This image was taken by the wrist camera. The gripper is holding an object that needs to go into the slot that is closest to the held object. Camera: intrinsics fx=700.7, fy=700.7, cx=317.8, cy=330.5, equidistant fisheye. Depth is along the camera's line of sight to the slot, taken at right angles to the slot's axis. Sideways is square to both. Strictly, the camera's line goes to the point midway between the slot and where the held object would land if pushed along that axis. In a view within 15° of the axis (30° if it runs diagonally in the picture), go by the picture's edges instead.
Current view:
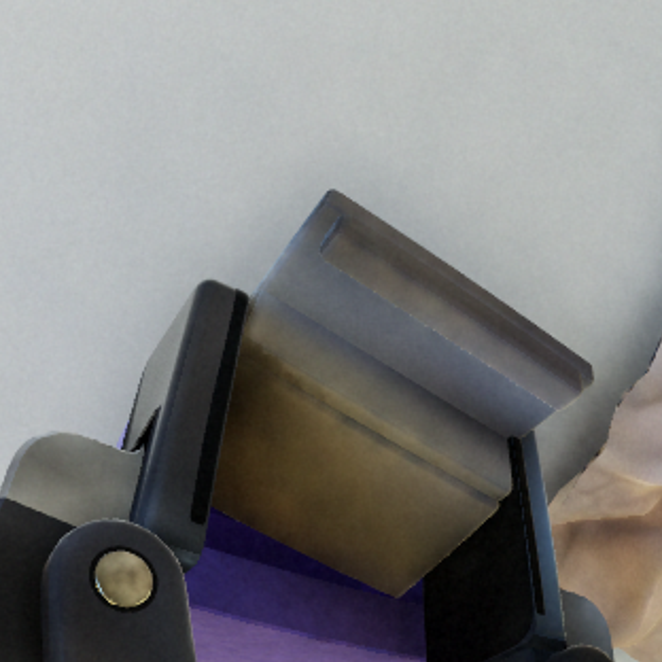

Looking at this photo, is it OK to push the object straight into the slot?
Not yet. Tilt the object's tail end 4.8° left, pivoting on its leading end. Turn it 9.3° counterclockwise, as seen from its tail end. Shift the object 5.4 mm right and 3.8 mm to the far side. Then guide it straight in.

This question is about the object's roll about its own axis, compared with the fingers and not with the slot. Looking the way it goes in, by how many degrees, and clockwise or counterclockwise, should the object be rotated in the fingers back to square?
It should be rotated 9.4° counterclockwise back to square.

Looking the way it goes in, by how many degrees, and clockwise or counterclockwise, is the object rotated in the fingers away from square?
It's rotated 9.4° clockwise away from square.

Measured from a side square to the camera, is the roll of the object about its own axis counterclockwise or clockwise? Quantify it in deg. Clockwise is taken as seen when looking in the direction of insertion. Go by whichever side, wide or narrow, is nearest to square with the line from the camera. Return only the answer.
26.0° counterclockwise
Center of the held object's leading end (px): (291, 492)
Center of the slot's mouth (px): (310, 522)
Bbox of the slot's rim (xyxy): [173, 431, 424, 605]
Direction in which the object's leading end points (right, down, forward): [-0.51, 0.59, 0.63]
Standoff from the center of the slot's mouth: 6.7 mm
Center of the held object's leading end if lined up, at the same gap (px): (329, 502)
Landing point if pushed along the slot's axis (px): (273, 512)
